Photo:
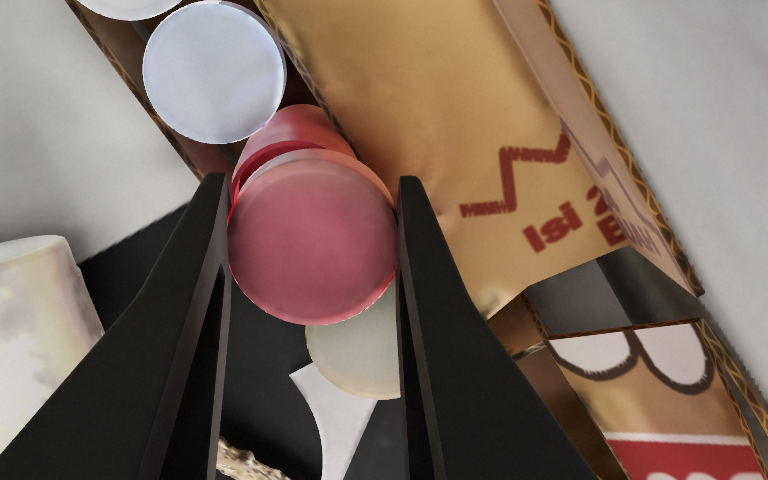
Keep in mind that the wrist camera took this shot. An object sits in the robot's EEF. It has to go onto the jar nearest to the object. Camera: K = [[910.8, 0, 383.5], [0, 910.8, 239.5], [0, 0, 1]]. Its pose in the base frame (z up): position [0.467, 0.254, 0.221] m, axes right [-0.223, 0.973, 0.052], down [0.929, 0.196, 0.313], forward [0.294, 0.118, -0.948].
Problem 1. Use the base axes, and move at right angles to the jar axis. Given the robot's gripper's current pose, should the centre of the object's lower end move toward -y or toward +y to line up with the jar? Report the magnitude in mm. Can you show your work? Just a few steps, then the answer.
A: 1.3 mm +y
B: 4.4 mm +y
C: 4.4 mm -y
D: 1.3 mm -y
Move to the right ≈ -4.2 mm, along [-0.10, 1.00, 0.00]
Move further from the camera ≈ -1.7 mm, along [1.00, 0.10, 0.00]
y: -4.2 × 1.0 + -1.7 × 0.1 = -4.4 mm
So: C
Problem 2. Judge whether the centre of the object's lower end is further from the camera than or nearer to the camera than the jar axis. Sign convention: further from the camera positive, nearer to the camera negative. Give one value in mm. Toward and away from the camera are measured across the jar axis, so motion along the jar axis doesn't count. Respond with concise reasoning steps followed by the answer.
Leading end at (315, 230), jar at (295, 205)
Gap along the axis ≈ 9.0 mm
Pushed straight on, it lands at (316, 216)
Its miss has a component of 8.8 px further from the camera
Scale that way ≈ 5.05 px/mm
Offset = 8.8 / 5.05 = 1.7 mm
So: +1.7
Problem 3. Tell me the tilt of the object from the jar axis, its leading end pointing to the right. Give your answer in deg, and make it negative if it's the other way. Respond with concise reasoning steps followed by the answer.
Leading end at (315, 230)
10 mm back along its center line: (312, 247)
If it were straight, that would be at (313, 248)
The difference has a component of 1.4 px to the left
At about 5.88 px/mm, that's 1.4 / 5.88 = 0.2 mm
Its tail end leans asin(0.2 / 10) = 1° that way, so its leading end points to the right
So: +1
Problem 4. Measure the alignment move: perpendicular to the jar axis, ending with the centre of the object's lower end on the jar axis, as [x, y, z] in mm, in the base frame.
[-1.3, -4.3, 0.0]
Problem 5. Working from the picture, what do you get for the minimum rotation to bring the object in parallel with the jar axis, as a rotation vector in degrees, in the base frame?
[-1, 0, 0]
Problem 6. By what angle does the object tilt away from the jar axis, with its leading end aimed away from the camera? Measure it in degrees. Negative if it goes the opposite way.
+1
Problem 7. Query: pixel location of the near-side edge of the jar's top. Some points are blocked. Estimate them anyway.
(301, 140)
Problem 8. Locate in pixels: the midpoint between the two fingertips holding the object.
(314, 192)
